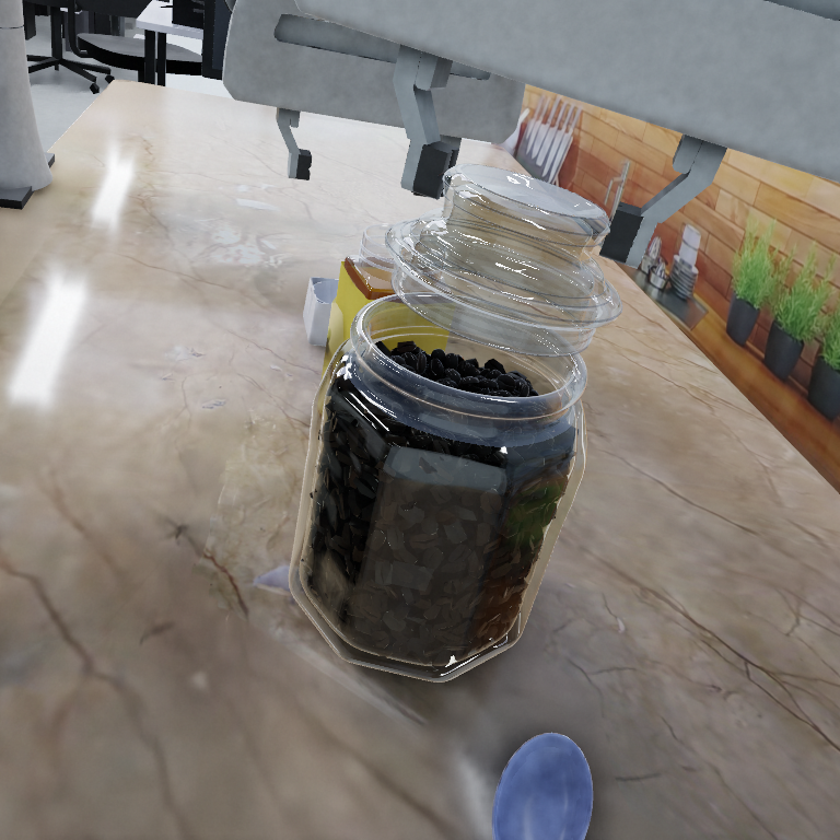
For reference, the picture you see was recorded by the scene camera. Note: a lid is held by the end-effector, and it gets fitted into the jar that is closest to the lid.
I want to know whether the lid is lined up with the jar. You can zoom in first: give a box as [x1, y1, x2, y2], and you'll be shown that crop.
[290, 60, 740, 510]
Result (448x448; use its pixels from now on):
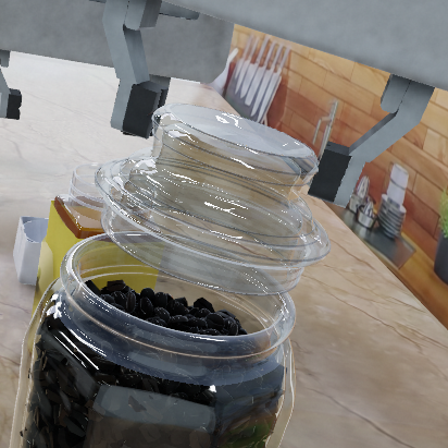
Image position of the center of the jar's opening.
(181, 279)
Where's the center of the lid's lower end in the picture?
(199, 248)
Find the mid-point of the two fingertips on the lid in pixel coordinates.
(226, 167)
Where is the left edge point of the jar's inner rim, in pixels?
(78, 253)
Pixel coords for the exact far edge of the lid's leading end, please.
(205, 219)
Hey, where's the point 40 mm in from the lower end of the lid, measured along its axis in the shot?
(232, 148)
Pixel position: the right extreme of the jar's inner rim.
(284, 306)
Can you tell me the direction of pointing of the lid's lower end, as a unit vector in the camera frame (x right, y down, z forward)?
[-0.26, 0.84, 0.47]
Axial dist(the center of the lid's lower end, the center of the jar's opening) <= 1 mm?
No
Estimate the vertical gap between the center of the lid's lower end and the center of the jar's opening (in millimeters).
13.9 mm
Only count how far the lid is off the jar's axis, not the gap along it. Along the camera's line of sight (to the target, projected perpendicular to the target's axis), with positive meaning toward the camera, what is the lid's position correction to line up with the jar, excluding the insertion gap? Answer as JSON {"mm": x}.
{"mm": 2.1}
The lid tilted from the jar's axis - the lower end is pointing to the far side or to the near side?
Near side
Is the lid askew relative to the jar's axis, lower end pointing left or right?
Left
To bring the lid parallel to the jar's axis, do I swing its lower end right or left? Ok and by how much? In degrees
Right, 3.6 degrees
